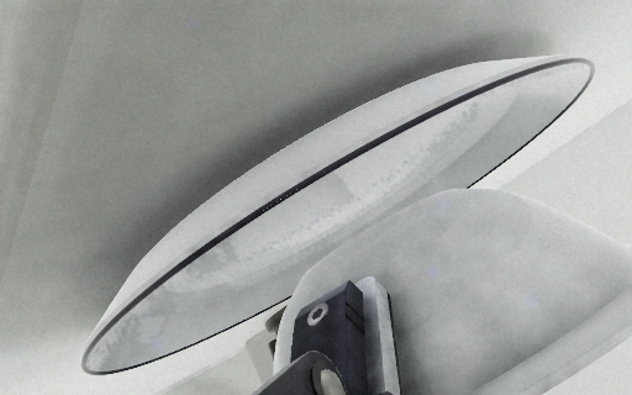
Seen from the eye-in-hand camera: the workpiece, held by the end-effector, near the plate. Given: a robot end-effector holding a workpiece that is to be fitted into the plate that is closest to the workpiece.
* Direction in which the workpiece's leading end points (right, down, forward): [-0.49, -0.84, 0.24]
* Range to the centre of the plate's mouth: 20.1 cm
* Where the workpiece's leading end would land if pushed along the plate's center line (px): (367, 218)
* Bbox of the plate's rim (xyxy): [86, 64, 591, 372]
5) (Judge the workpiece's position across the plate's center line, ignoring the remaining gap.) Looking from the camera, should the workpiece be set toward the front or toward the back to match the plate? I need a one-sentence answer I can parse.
It should be set toward the back.
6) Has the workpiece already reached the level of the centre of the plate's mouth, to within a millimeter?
No
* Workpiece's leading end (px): (378, 237)
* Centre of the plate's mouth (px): (347, 237)
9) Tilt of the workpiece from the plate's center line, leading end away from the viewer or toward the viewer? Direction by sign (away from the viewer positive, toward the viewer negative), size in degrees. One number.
0.8
